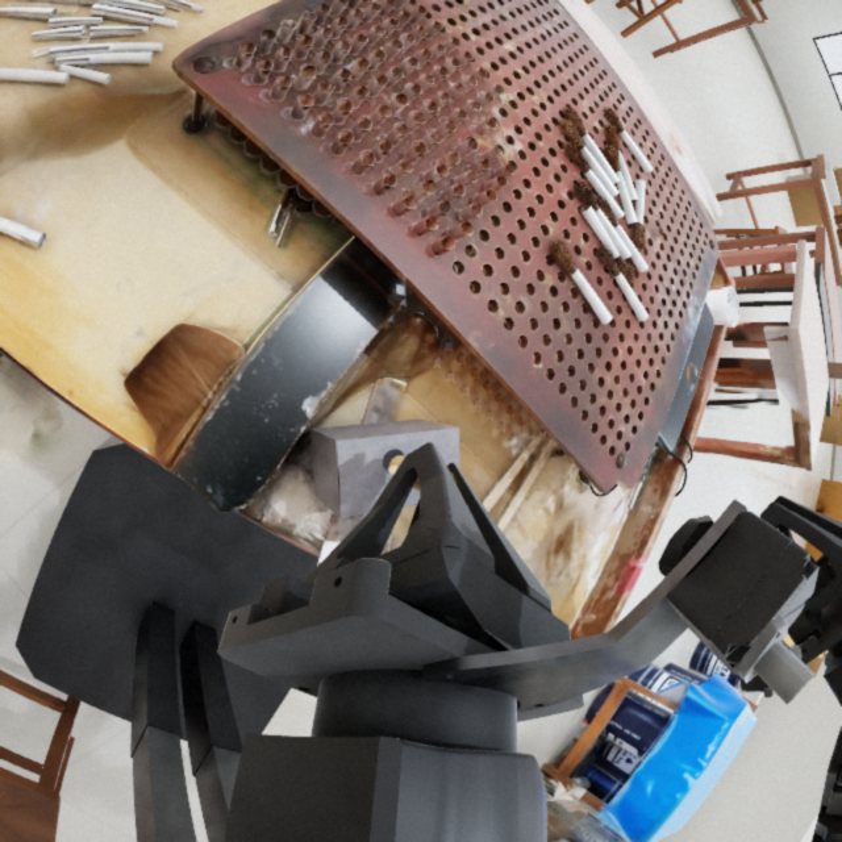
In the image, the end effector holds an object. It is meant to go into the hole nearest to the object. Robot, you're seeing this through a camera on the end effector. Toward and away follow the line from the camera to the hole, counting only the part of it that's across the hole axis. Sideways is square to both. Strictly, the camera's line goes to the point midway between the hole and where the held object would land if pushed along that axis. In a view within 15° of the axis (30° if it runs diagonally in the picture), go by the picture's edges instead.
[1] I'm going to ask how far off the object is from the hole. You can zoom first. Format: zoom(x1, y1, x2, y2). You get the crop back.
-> zoom(320, 370, 460, 510)
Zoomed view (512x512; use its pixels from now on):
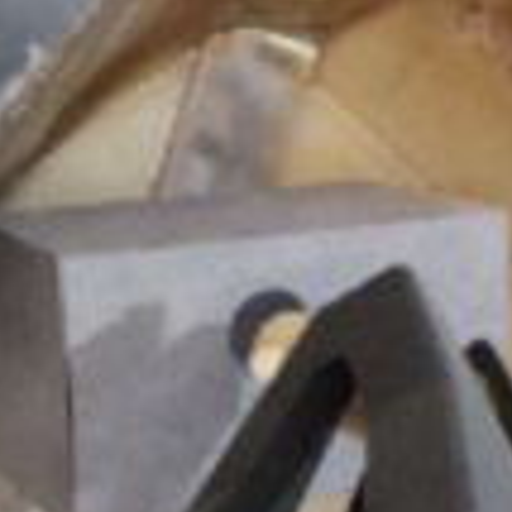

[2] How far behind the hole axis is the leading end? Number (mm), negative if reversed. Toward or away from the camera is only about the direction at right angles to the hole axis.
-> -4.2

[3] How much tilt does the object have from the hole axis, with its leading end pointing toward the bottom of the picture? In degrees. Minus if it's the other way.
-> -1

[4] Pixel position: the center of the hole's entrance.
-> [271, 334]

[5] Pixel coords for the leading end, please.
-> [288, 353]

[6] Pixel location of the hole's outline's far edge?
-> [309, 350]

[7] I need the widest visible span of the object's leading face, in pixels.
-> 87 px

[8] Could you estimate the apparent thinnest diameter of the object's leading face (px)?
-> 75 px

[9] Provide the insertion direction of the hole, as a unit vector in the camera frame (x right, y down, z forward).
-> [-0.50, -0.10, 0.86]

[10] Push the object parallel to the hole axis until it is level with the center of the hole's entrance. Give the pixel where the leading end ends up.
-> [242, 334]

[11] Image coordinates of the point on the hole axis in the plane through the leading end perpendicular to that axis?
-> [318, 353]

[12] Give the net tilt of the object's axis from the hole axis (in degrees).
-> 1 deg
